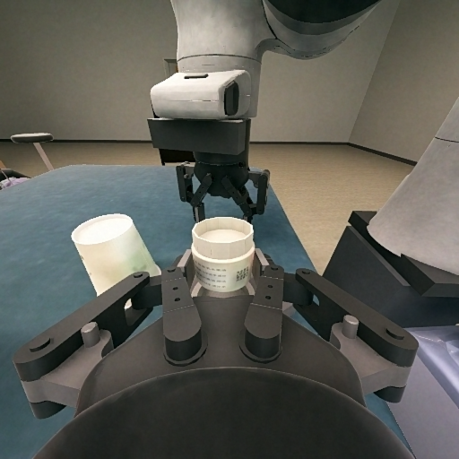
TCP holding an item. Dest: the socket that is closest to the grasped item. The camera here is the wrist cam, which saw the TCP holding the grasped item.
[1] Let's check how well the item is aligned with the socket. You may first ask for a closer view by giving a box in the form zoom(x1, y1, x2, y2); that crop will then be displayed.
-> zoom(130, 200, 290, 360)
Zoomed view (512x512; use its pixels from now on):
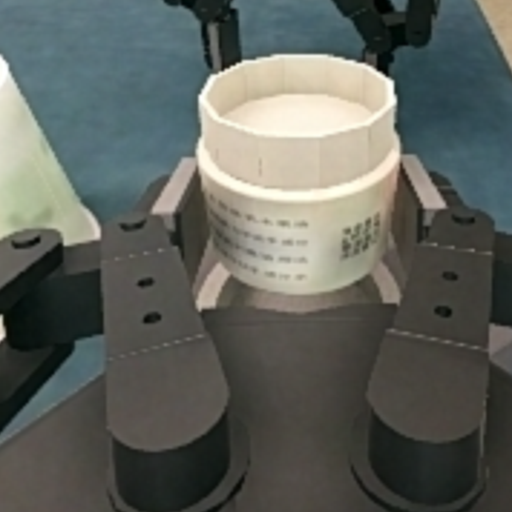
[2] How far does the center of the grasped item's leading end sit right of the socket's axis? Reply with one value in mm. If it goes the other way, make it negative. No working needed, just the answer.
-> 0.6
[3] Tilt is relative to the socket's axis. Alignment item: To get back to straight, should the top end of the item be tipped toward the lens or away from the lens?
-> The top end should be tipped 10° toward the lens.
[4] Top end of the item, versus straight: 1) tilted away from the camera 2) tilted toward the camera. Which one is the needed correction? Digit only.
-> 2
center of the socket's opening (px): [299, 308]
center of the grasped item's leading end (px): [300, 232]
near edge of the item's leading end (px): [301, 298]
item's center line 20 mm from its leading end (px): [299, 172]
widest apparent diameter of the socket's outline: 171 px
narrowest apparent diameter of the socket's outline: 152 px
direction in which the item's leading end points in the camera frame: [0.00, 0.90, 0.43]
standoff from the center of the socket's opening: 36.2 mm
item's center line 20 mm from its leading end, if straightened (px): [300, 180]
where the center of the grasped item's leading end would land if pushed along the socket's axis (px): [301, 308]
